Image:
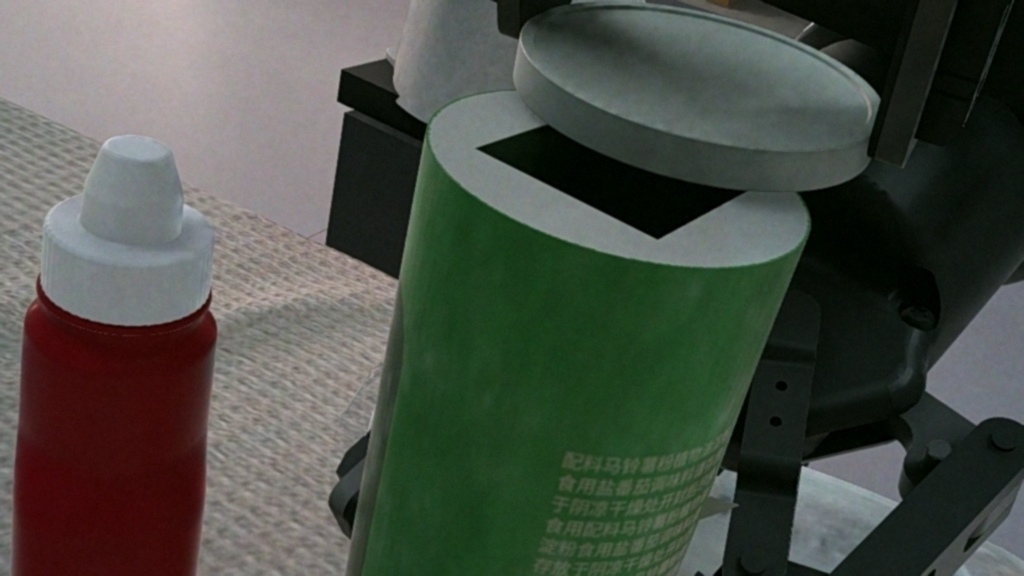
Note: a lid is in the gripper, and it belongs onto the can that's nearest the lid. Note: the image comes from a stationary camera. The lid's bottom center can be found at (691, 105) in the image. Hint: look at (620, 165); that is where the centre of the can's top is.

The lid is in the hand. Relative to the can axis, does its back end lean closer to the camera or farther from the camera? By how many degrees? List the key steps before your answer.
If it were straight, the lid would be seen about 72° from end-on
It's seen about 69° from end-on
Its back end leans 72 - 69 = 3° closer to the camera, so its bottom points farther from the camera
So: Closer, 3°
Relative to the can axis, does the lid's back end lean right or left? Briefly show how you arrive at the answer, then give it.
Bottom at (691, 105)
10 mm back along its center line: (704, 56)
If it were straight, that would be at (706, 55)
The difference has a component of 1.6 px left
At about 5.39 px/mm, that's 1.6 / 5.39 = 0.3 mm
Its back end leans asin(0.3 / 10) = 2° that way, so its bottom points right
So: Left
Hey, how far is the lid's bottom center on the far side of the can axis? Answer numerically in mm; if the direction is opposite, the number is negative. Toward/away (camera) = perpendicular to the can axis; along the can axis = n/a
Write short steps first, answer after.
Bottom at (691, 105), can at (620, 165)
Gap along the axis ≈ 2.9 mm
Pushed straight on, it lands at (687, 119)
Its miss has a component of 62.0 px farther from the camera
Scale that way ≈ 1.9 px/mm
Offset = 62.0 / 1.9 = 32.6 mm
So: 32.6
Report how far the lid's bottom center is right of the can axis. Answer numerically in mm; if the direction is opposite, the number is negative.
9.2
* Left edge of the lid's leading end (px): (517, 63)
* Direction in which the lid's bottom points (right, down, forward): [-0.16, 0.84, 0.52]
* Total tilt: 4°
